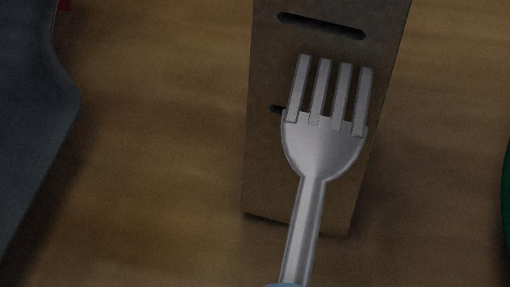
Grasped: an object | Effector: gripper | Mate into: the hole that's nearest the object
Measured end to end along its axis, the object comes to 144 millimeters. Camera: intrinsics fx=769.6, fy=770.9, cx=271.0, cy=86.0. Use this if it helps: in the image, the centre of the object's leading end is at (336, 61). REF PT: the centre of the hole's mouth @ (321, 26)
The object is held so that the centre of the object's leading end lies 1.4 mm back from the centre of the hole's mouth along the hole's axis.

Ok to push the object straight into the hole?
Not yet. Tilt the object's back end 4 degrees to the left and 2 degrees toward the viewer, pivoting on its leading end. Move the object 5.7 mm to the left and 8.2 mm toward the viewer. Then slide it straight in.
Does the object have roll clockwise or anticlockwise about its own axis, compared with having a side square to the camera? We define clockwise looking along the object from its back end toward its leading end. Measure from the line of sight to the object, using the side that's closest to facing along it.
Clockwise
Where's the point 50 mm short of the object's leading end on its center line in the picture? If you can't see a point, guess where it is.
(298, 259)
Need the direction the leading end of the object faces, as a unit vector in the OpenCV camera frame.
[0.19, -0.77, 0.60]
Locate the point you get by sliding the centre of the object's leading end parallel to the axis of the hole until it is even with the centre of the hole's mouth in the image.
(337, 57)
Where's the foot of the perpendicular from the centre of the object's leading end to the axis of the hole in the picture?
(319, 30)
